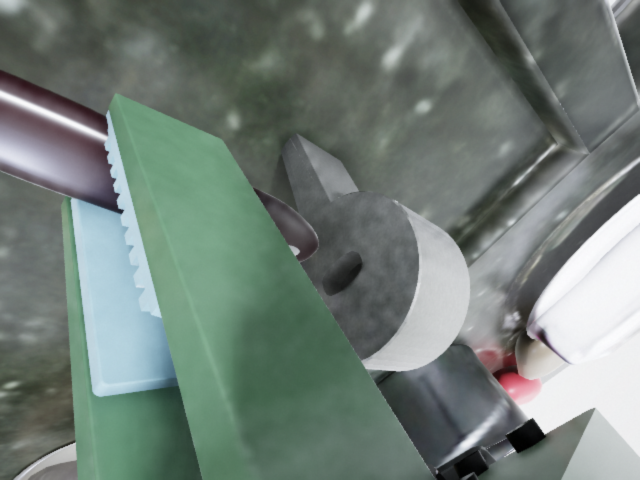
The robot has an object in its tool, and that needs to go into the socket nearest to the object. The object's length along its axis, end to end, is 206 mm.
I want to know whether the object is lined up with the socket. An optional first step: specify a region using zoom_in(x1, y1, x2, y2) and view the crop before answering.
zoom_in(270, 190, 420, 340)
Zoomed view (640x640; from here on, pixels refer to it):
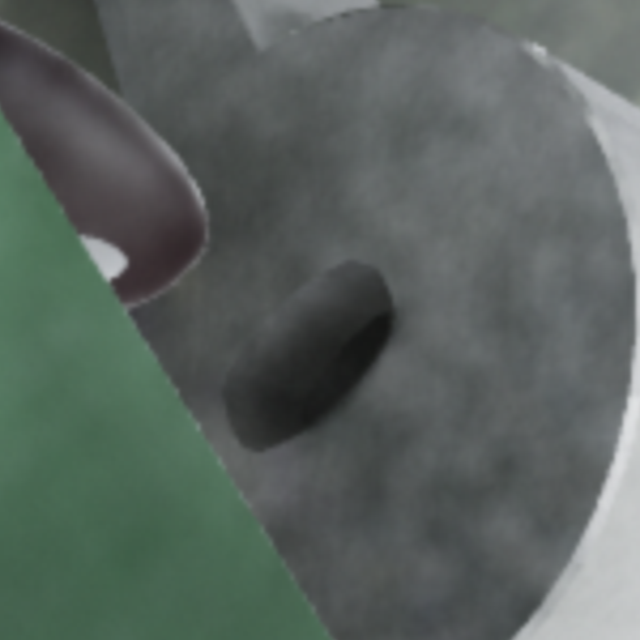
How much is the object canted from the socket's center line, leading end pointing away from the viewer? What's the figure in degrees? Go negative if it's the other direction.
-5
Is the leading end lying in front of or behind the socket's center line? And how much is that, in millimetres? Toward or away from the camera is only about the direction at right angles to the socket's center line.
In front, 4.6 mm
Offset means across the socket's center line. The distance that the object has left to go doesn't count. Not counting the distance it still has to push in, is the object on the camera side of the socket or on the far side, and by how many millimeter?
On the camera side, 4.6 mm.
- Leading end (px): (179, 256)
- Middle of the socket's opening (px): (305, 356)
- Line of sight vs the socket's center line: 44 degrees
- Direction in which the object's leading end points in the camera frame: [0.74, 0.32, 0.59]
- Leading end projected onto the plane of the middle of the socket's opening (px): (361, 322)
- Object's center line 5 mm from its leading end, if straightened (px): (126, 237)
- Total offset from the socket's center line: 6.0 mm
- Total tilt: 5 degrees
